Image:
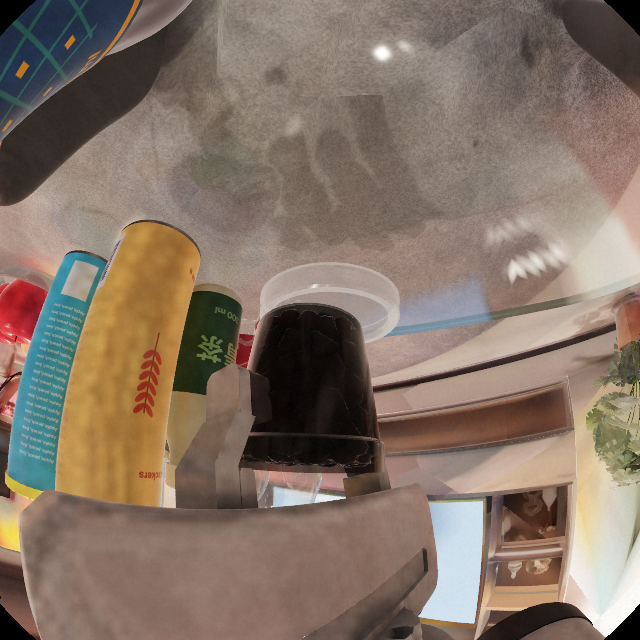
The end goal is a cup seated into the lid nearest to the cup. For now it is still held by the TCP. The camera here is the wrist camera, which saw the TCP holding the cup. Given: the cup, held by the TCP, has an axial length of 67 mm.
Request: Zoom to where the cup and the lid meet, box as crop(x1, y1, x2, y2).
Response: crop(130, 220, 420, 510)
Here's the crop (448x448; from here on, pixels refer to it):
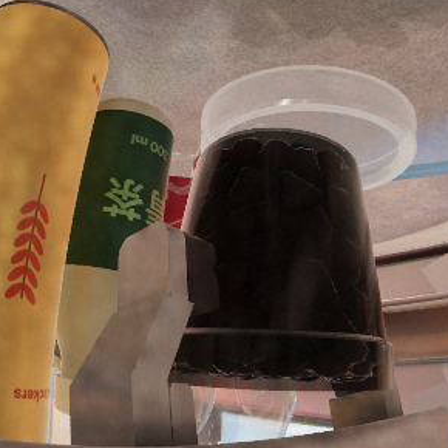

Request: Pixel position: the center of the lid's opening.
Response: [308, 160]

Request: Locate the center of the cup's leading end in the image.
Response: [277, 170]

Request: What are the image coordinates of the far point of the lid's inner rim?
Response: [305, 193]

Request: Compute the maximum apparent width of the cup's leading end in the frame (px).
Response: 161 px

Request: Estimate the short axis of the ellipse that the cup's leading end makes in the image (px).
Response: 76 px

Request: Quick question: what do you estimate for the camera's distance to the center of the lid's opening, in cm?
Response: 14.5 cm

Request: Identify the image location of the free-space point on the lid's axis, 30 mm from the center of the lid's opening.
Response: [307, 252]

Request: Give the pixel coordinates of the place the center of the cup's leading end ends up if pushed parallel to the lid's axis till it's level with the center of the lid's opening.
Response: [278, 159]

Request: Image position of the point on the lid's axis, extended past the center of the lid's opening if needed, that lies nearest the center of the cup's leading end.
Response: [308, 170]

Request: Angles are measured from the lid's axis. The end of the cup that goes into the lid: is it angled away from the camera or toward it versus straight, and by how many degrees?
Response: Away from the camera, 4°

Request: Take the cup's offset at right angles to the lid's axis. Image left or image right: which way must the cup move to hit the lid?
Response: Image right

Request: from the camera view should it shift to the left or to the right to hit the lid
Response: to the right

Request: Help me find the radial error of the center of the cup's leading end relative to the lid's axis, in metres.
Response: 0.0096 m
